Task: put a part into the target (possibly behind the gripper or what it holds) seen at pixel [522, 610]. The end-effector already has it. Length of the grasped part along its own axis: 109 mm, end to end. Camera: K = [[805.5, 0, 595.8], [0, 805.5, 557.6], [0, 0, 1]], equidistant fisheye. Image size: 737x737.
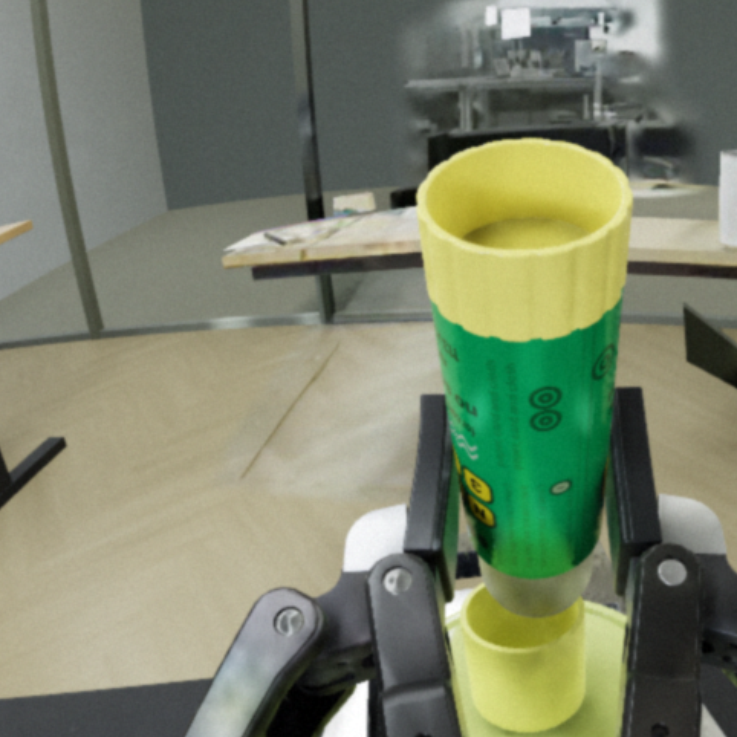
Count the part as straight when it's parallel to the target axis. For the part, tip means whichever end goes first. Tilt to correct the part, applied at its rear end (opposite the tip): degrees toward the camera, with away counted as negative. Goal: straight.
-23°
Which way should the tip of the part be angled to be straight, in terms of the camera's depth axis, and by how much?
Toward the camera, 23°
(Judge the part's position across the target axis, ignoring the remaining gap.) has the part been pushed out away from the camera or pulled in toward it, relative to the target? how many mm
pushed out away from the camera, 5.5 mm
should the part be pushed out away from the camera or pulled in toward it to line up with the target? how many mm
pulled in toward the camera, 5.5 mm
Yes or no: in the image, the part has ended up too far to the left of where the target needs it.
No
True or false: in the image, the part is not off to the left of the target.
True
